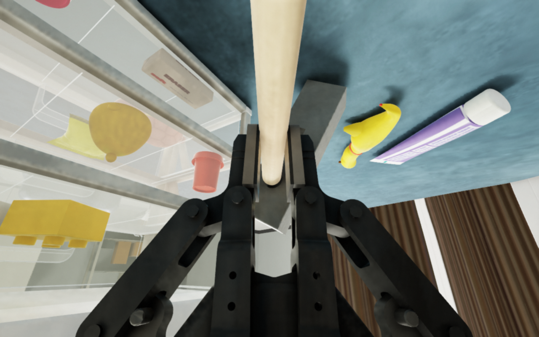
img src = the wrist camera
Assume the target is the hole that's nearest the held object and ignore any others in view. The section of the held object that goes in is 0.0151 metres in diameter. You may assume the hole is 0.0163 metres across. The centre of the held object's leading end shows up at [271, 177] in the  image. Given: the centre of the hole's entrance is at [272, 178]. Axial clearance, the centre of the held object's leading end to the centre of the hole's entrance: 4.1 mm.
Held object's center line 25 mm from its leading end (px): [272, 164]
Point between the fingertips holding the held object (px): [273, 144]
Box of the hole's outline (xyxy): [263, 169, 282, 188]
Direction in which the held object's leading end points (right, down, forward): [0.00, 0.40, 0.92]
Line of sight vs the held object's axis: 21°
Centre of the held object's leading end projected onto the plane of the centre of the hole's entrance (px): [272, 178]
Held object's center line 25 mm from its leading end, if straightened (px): [262, 164]
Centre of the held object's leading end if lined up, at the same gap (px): [271, 176]

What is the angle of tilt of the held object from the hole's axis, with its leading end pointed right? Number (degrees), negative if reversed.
-15

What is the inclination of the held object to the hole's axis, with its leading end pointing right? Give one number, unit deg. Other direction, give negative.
-15
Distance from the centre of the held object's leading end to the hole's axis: 0.2 mm
